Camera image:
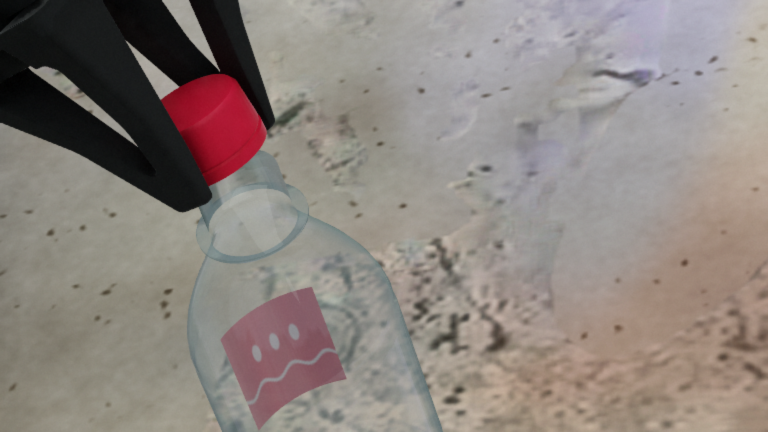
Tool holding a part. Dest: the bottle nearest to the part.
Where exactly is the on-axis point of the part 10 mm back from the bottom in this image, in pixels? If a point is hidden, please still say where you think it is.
[198, 128]

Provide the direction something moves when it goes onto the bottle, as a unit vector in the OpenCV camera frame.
[0.25, 0.74, 0.63]

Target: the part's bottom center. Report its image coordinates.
[216, 156]

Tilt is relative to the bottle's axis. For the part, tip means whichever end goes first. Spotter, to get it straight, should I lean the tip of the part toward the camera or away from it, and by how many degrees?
Away from the camera, 13°

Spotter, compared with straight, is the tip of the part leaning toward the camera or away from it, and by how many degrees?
Toward the camera, 13°

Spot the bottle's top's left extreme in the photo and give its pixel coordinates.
[193, 195]

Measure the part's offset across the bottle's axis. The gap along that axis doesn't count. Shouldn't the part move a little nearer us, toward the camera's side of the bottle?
Yes

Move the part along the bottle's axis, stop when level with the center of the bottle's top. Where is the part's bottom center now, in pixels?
[224, 176]

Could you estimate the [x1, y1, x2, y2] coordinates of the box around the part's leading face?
[166, 121, 267, 192]

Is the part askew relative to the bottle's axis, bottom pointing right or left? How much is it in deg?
right, 9 degrees

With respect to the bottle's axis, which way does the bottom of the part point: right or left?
right

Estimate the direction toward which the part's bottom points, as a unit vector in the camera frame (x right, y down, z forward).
[0.45, 0.77, 0.44]

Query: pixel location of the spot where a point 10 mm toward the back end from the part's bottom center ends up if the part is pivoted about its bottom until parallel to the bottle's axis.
[205, 129]

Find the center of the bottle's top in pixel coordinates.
[235, 178]

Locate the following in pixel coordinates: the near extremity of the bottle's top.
[245, 204]
